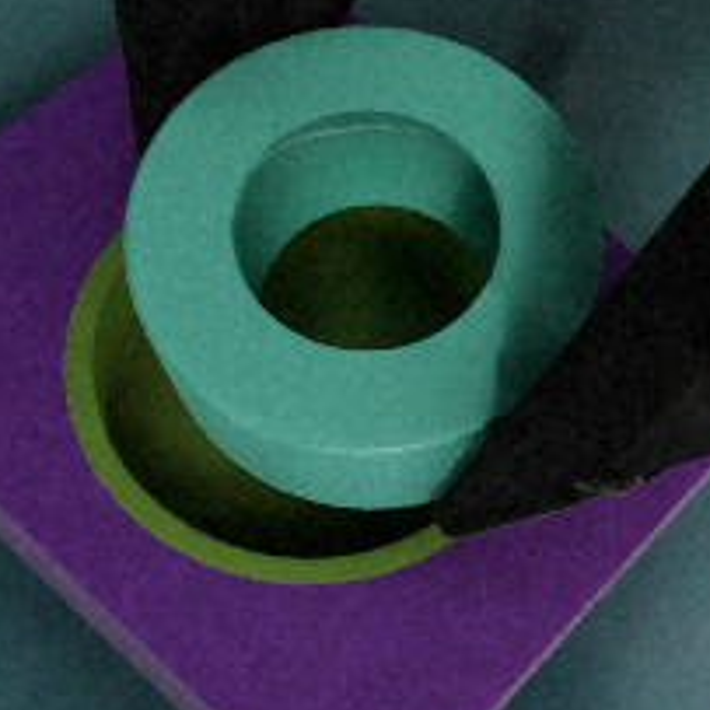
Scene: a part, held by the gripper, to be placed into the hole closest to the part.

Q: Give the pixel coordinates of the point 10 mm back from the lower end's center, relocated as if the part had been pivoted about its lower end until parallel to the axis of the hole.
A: (382, 262)
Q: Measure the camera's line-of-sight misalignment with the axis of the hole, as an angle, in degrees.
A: 25 degrees
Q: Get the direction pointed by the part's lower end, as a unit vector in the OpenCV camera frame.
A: [-0.11, 0.31, 0.94]
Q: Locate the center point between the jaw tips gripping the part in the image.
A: (323, 318)
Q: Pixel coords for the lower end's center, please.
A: (377, 308)
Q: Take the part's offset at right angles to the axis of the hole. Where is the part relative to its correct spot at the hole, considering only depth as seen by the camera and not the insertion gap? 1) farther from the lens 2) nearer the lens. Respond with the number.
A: 1
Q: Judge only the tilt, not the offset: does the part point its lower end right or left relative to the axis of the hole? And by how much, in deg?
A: Right, 5 degrees
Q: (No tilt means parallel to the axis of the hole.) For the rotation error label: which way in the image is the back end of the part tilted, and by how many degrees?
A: Left, 5°
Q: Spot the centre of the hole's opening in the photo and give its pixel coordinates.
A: (313, 356)
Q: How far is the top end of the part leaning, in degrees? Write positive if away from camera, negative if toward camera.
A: -4°
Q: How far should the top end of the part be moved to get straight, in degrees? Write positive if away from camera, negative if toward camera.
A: +4°
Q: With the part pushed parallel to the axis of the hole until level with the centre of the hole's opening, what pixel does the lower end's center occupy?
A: (374, 334)
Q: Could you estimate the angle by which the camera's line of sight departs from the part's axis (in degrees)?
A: 23 degrees
